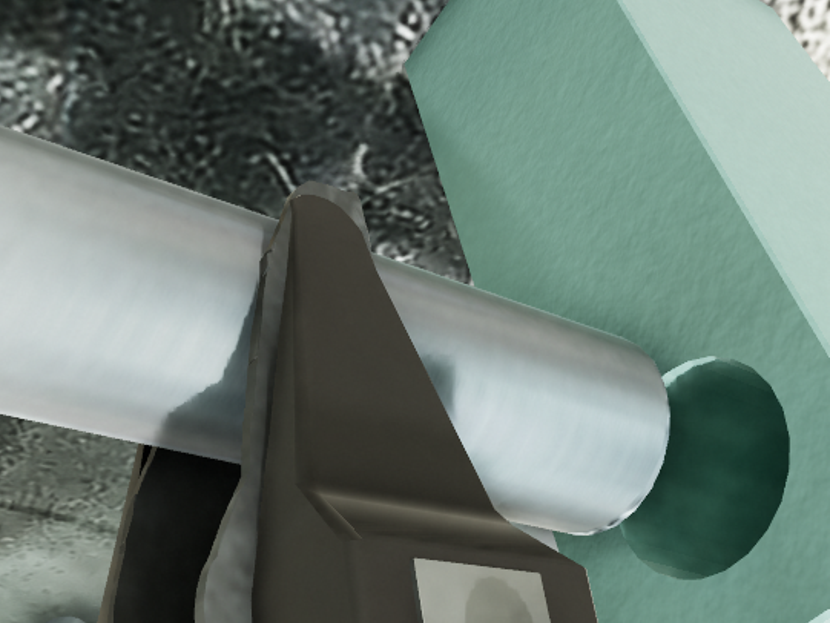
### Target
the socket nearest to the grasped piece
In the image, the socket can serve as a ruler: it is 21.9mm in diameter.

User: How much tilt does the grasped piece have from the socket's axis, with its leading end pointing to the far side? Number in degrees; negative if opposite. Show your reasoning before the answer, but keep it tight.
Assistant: Leading end at x=590, y=433
50 mm back along its center line: x=156, y=314
If it were straight, that would be at x=151, y=293
The difference has a component of 10.3 px to the near side
At about 3.74 px/mm, that's 10.3 / 3.74 = 2.8 mm
Its rear end leans asin(2.8 / 50) = 3° that way, so its leading end points to the far side
Answer: 3
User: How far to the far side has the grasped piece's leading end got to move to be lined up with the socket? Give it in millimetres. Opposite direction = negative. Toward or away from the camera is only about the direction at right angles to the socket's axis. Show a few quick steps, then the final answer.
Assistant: Leading end at x=590, y=433, socket at x=694, y=465
Gap along the axis ≈ 3.6 mm
Pushed straight in, it lands at x=615, y=441
Its miss has a component of 82.0 px to the far side
Scale that way ≈ 7.1 px/mm
Offset = 82.0 / 7.1 = 11.5 mm
Answer: -11.5
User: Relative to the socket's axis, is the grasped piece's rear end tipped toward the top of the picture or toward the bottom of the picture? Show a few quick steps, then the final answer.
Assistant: Leading end at x=590, y=433
50 mm back along its center line: x=156, y=314
If it were straight, that would be at x=151, y=293
The difference has a component of 17.8 px toward the bottom of the picture
At about 11.97 px/mm, that's 17.8 / 11.97 = 1.5 mm
Its rear end leans asin(1.5 / 50) = 2° that way, so its leading end points toward the top of the picture
Answer: Down
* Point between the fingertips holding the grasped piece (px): x=249, y=259
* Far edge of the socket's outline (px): x=619, y=441
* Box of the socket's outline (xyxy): [612, 356, 789, 579]
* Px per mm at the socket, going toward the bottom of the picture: 10.3
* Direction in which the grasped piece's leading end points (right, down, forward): [0.83, 0.25, 0.50]
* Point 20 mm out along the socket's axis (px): x=536, y=415
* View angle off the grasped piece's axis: 46°
